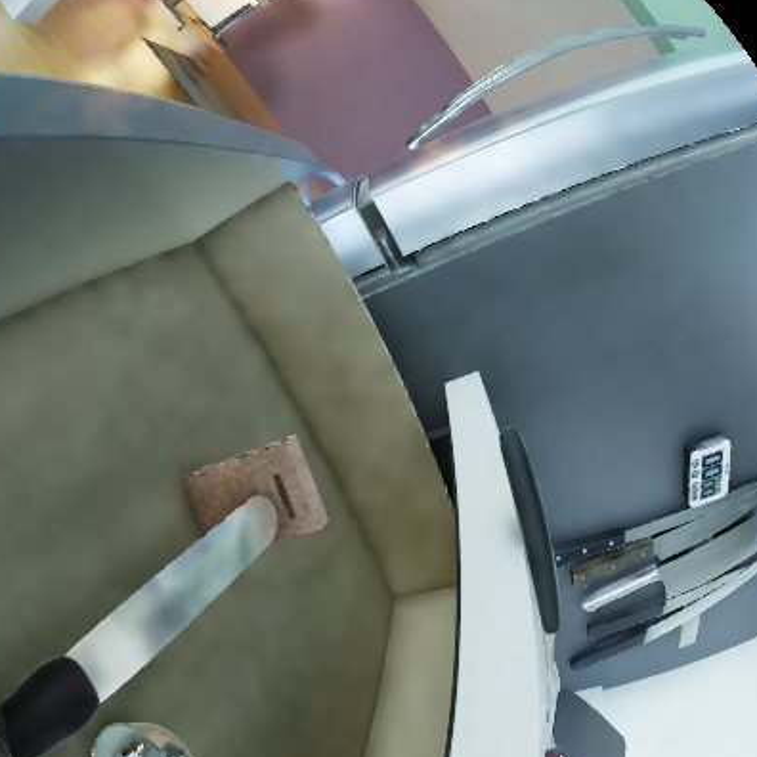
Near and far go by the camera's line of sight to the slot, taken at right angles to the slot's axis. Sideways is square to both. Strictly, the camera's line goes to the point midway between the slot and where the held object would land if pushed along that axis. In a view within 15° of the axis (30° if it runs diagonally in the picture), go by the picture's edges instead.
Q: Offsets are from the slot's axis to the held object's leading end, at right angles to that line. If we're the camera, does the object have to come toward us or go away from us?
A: toward us

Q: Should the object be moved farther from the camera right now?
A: No

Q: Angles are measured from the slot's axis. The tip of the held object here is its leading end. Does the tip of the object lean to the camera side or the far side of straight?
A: It leans to the camera side, by 6°.

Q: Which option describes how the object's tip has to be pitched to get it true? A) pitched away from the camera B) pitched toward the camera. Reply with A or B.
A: A

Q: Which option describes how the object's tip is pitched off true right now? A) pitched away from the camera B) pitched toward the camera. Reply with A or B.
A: B
